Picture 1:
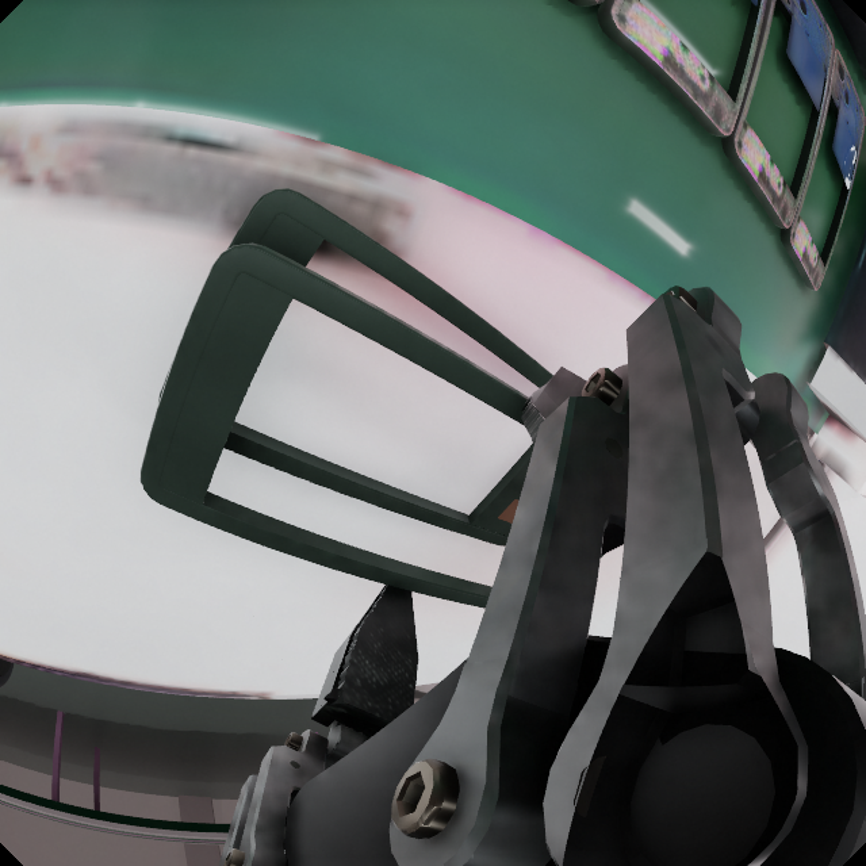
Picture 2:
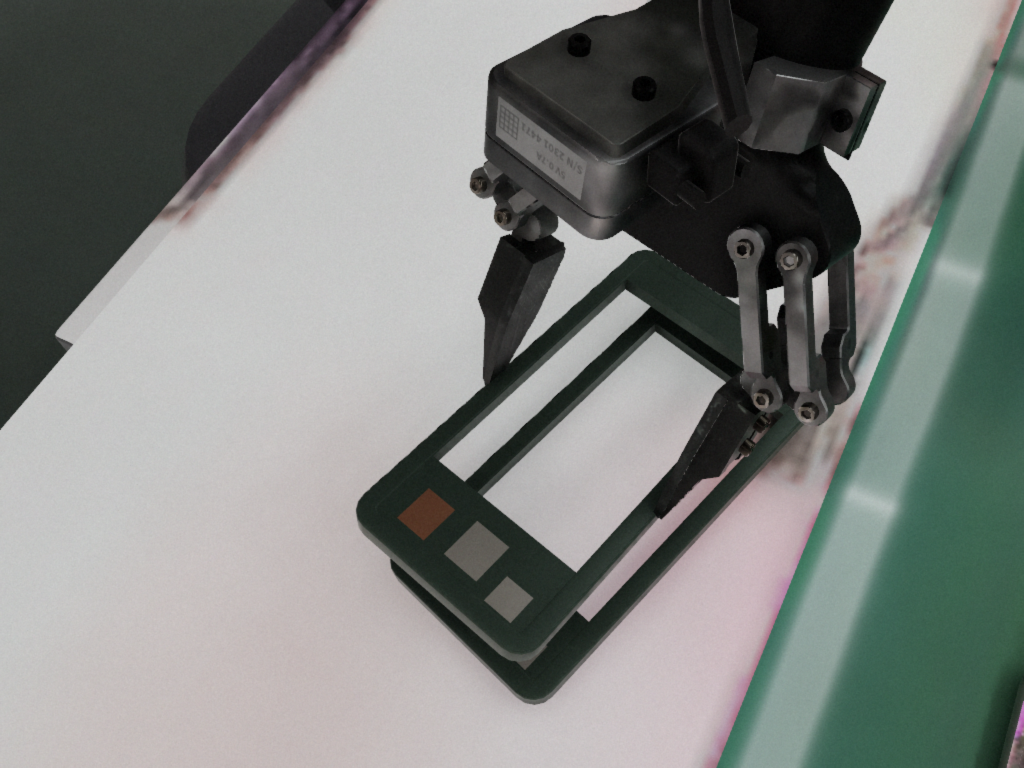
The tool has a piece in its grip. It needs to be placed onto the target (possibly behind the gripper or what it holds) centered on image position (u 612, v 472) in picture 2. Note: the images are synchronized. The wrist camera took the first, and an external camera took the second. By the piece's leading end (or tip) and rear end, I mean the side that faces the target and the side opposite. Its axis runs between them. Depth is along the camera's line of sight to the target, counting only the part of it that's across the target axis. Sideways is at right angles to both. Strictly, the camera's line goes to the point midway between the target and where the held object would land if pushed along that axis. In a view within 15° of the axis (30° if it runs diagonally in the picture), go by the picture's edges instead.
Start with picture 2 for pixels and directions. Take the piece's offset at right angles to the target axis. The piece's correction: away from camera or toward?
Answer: Toward the camera.
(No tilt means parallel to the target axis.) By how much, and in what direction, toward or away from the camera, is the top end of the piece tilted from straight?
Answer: 4° away from the camera
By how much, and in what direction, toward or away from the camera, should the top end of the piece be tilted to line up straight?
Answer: 4° toward the camera
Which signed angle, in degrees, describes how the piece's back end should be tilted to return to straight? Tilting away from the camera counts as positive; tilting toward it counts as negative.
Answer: -4°
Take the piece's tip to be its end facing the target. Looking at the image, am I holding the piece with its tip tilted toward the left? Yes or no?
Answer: Yes
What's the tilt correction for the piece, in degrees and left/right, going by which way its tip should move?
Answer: 7° right
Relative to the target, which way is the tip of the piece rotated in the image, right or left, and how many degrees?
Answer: Left, 7 degrees
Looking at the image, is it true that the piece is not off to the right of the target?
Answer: Yes
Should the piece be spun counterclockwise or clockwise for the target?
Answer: Clockwise
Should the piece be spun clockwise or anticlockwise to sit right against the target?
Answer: clockwise
